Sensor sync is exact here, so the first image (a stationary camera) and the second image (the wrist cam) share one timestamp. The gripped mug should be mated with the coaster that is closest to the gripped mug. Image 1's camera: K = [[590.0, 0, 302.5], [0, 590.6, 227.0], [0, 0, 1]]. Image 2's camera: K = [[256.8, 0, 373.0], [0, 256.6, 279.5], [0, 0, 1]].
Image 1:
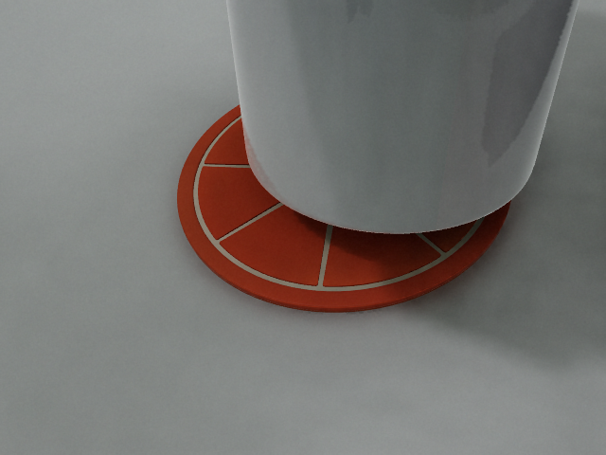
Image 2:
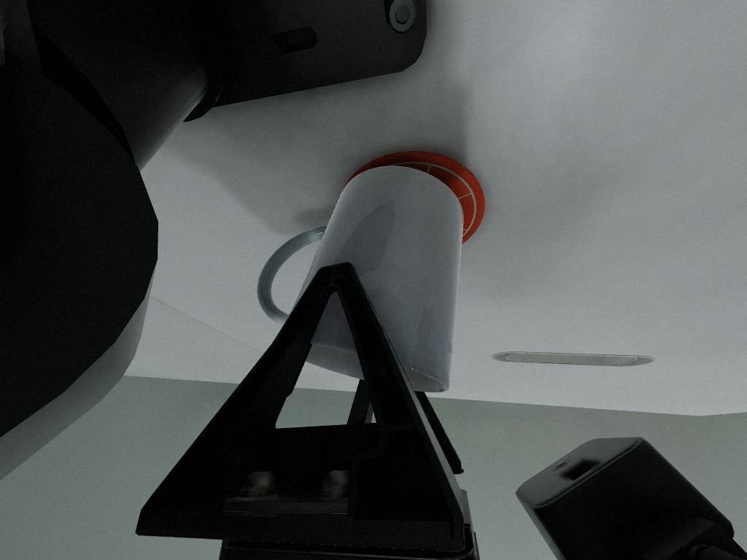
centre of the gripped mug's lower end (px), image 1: (386, 147)
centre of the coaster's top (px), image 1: (339, 168)
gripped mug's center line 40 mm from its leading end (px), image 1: (395, 4)
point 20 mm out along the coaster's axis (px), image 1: (335, 115)
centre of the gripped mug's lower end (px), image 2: (399, 216)
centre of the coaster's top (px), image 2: (408, 219)
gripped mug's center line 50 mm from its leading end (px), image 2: (382, 284)
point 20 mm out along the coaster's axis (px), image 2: (408, 241)
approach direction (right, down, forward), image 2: [0.09, -0.86, 0.51]
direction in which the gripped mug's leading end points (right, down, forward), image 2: [0.24, -0.86, 0.45]
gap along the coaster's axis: 10 mm
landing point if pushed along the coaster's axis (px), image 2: (400, 205)
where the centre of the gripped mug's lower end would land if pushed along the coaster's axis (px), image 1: (386, 173)
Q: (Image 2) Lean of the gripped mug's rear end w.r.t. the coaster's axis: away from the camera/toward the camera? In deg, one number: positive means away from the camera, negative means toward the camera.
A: 2
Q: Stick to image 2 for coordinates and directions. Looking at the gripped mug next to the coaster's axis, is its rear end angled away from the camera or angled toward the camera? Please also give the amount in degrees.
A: away, 2°
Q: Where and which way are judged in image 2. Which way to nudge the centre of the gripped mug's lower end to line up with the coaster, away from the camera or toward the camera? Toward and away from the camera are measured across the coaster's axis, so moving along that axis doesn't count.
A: away
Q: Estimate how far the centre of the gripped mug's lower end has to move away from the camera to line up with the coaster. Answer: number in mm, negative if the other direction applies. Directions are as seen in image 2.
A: 13
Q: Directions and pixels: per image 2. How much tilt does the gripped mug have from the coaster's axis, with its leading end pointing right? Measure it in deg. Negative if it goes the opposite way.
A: 9
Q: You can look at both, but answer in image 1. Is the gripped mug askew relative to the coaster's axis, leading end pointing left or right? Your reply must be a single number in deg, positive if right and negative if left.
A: -4
